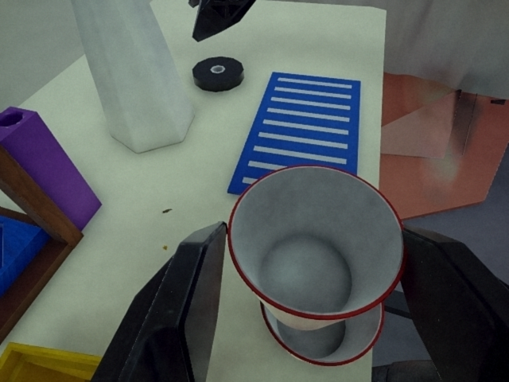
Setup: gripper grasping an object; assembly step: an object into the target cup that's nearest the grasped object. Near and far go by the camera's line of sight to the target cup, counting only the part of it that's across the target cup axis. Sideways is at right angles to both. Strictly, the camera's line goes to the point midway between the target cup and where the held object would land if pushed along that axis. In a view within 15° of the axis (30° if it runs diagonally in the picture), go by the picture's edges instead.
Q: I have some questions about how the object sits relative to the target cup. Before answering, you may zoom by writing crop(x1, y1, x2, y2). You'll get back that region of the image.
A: crop(210, 142, 450, 382)
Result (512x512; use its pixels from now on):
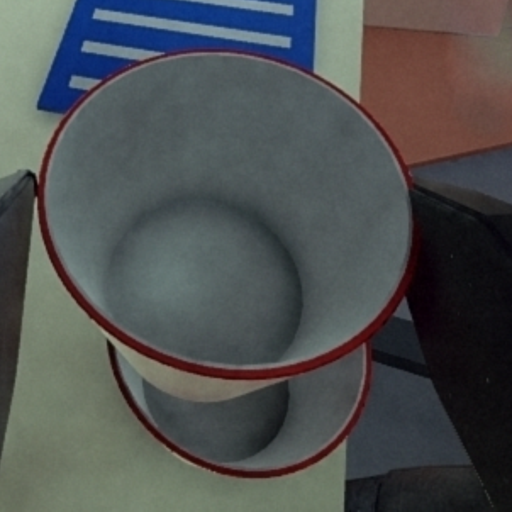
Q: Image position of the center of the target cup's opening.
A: [236, 329]
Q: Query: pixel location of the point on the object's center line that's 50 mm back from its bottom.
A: [222, 183]
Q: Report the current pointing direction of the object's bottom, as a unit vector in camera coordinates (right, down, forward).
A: [0.06, 0.62, 0.78]
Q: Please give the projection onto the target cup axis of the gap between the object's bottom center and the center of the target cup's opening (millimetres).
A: 3.4 mm
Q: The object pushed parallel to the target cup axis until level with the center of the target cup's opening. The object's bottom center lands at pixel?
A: [196, 317]
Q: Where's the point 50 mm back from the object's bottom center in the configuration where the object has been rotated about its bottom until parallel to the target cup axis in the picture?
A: [232, 180]
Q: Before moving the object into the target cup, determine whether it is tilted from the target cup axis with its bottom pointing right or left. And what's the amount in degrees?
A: Right, 1°
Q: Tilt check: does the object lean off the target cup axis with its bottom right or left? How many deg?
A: Right, 1°
